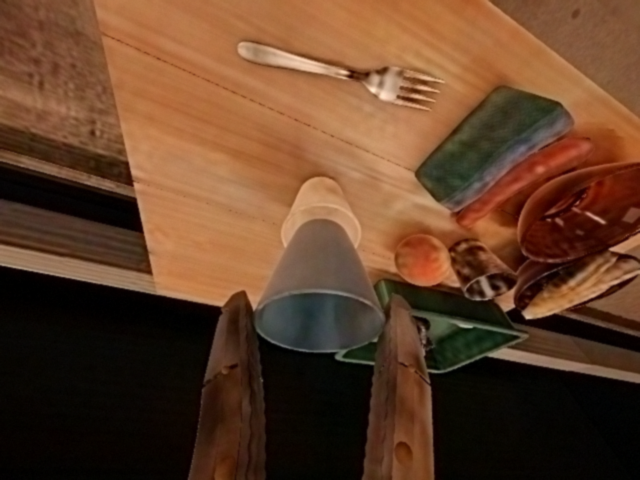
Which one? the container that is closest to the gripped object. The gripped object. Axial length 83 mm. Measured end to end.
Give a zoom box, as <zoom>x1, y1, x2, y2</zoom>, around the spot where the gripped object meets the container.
<zoom>160, 80, 450, 370</zoom>
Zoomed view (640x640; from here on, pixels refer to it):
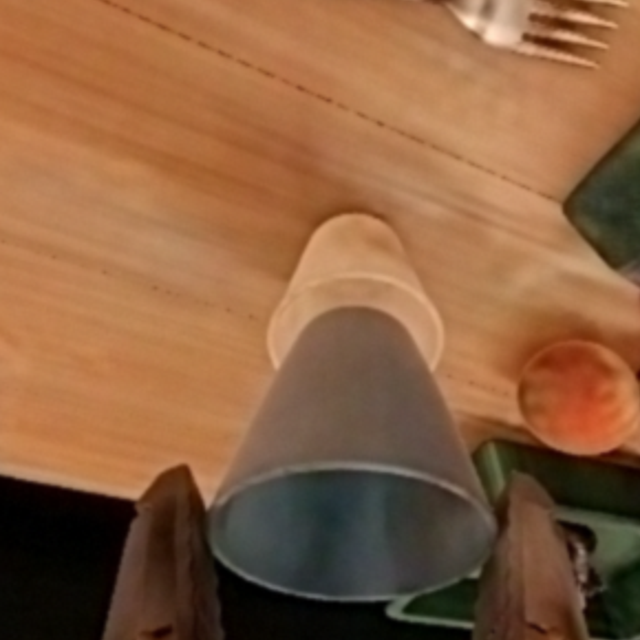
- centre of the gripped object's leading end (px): (355, 350)
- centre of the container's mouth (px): (355, 348)
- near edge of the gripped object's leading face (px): (355, 303)
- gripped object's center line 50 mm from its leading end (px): (352, 451)
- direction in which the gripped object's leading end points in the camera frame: [0.02, -0.68, 0.74]
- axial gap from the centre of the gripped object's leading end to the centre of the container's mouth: 3.2 cm
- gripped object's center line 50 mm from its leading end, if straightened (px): (355, 450)
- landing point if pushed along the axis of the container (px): (355, 303)
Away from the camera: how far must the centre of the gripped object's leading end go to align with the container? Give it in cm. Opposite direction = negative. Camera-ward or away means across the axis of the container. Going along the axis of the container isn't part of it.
+2.8
